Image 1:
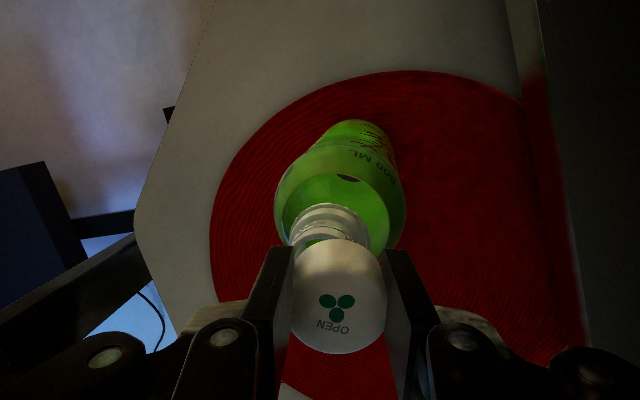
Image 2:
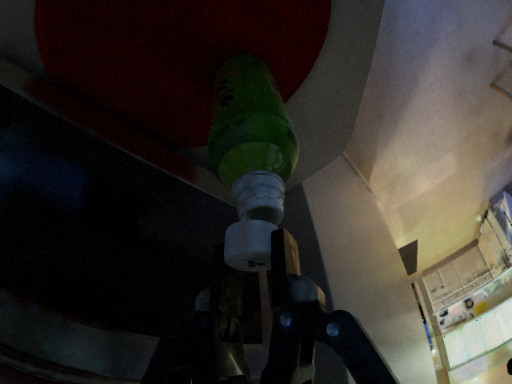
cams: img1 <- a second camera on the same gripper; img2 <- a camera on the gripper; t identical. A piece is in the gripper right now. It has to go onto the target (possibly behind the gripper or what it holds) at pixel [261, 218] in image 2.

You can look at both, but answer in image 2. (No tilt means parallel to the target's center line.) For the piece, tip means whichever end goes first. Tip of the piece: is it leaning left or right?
Right.
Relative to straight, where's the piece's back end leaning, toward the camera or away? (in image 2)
It's leaning away from the camera.
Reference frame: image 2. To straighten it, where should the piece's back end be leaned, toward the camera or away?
It should be leaned toward the camera.
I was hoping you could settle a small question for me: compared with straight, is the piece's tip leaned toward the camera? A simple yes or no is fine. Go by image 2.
Yes
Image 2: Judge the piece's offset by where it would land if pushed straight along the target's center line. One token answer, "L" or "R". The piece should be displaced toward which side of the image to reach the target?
R
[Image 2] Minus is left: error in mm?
-5.4 mm
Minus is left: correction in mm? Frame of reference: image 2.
5.4 mm
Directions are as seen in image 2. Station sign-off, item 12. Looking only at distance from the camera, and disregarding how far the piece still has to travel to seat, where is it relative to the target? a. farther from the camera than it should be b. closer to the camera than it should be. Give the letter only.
a
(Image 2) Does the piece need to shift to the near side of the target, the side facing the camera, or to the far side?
near
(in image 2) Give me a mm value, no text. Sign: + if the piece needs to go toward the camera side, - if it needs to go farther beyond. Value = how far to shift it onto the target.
2.0
